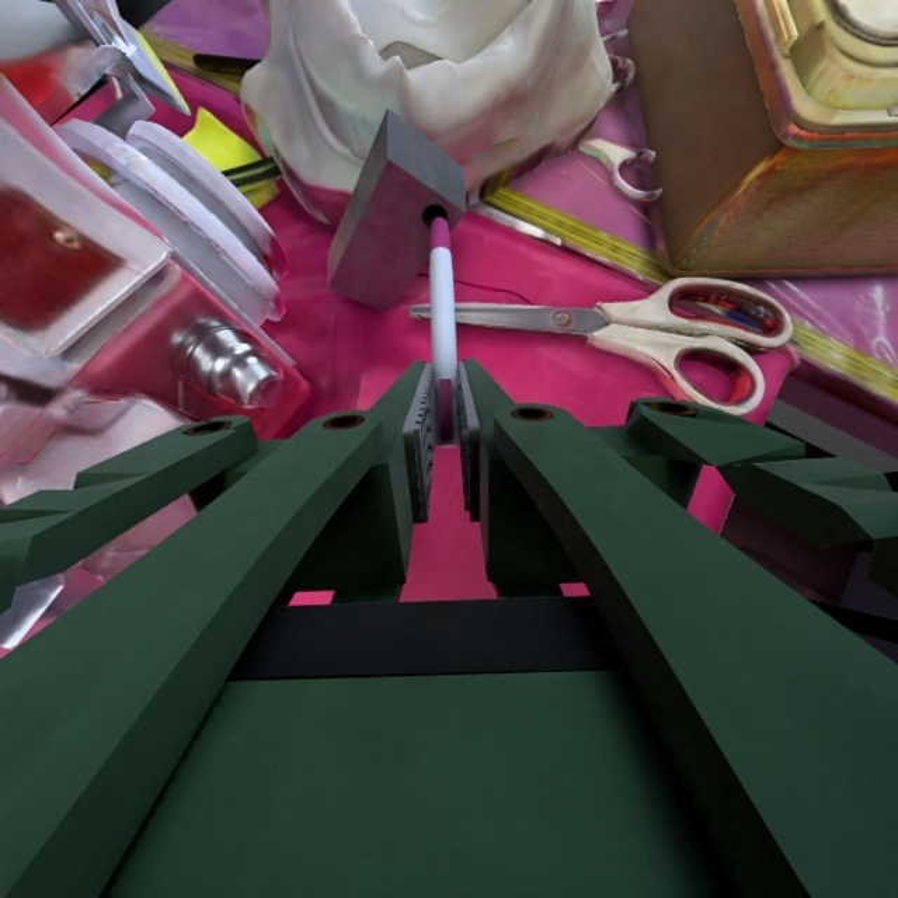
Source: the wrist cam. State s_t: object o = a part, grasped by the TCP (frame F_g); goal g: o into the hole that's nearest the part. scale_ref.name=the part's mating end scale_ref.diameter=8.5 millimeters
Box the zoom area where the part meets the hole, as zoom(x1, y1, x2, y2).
zoom(380, 160, 530, 310)
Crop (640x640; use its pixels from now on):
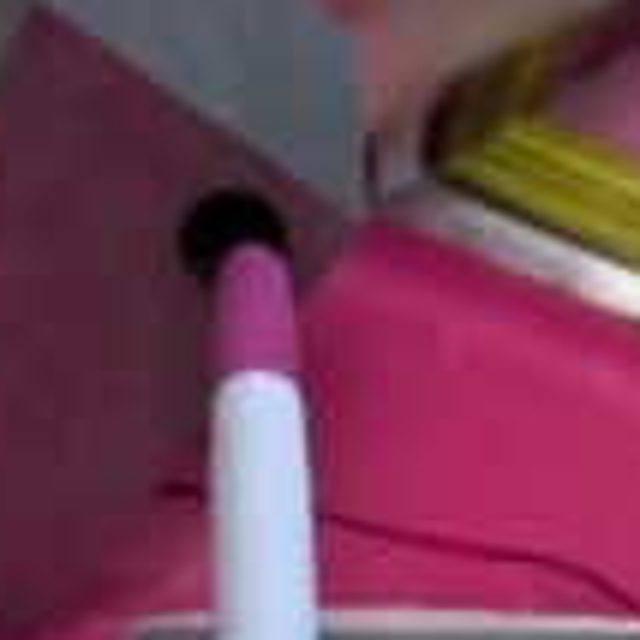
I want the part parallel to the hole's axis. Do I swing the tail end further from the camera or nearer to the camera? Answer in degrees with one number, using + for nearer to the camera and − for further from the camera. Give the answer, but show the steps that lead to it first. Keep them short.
Leading end at [251, 262]
30 mm back along its center line: [261, 527]
If it were straight, that would be at [262, 527]
The difference has a component of 0.0 px nearer to the camera
At about 7.92 px/mm, that's 0.0 / 7.92 = 0.0 mm
Its tail end leans asin(0.0 / 30) = 0° that way
=> 0
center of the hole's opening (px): [232, 242]
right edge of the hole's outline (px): [284, 241]
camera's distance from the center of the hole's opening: 16.2 cm
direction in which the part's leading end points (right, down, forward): [-0.04, -0.98, 0.21]
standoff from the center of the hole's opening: 2.7 mm
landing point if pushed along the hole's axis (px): [250, 240]
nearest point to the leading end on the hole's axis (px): [233, 265]
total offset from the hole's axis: 1.8 mm
